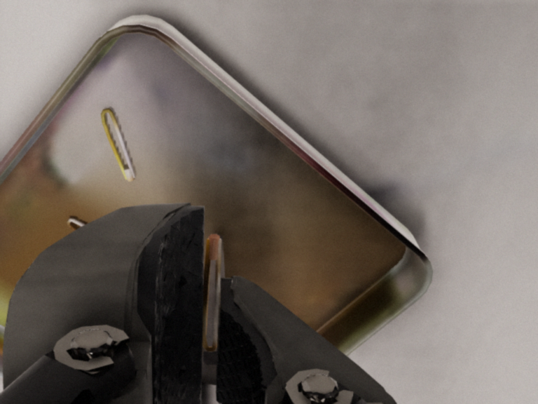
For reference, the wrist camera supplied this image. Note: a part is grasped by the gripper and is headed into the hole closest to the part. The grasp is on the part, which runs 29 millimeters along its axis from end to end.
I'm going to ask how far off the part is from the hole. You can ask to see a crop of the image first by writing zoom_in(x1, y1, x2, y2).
zoom_in(120, 240, 280, 400)
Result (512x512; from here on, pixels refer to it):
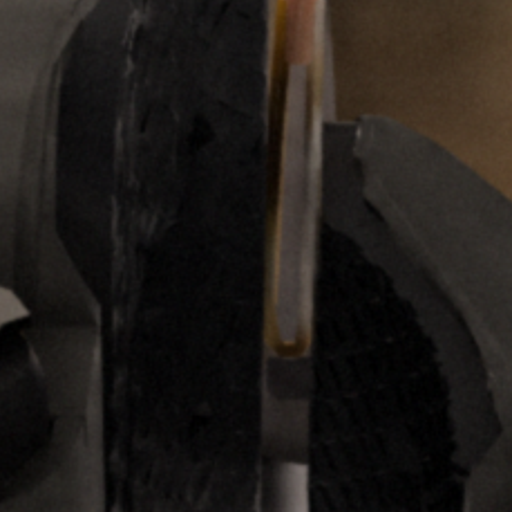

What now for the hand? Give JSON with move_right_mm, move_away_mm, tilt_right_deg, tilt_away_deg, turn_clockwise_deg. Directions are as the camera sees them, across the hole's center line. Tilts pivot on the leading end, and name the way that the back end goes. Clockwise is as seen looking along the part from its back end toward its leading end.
{"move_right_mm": 1.8, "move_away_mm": -1.7, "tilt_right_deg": 1, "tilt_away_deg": -8, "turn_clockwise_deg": 0}
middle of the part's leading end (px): (287, 357)
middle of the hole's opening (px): (311, 378)
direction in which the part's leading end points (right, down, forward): [-0.07, 0.92, 0.37]
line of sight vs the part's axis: 53.6°
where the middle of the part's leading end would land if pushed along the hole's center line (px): (286, 359)
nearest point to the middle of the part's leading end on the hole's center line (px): (312, 376)
